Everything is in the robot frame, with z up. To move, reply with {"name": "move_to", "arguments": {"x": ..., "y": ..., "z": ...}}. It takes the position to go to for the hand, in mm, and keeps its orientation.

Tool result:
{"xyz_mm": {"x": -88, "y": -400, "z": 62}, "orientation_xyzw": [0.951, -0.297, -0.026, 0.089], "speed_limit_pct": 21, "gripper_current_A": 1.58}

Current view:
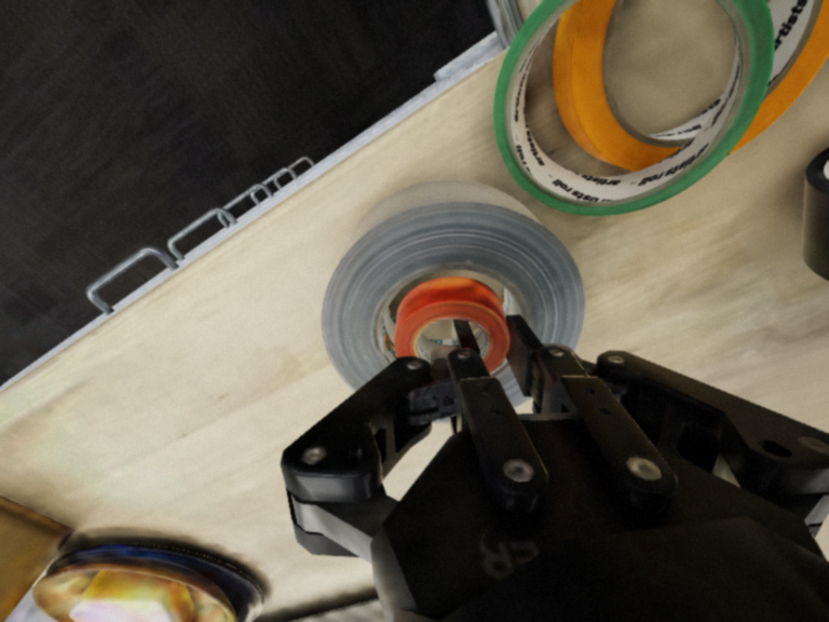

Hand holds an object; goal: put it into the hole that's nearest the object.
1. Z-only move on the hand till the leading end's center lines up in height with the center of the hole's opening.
{"name": "move_to", "arguments": {"x": -88, "y": -400, "z": 58}}
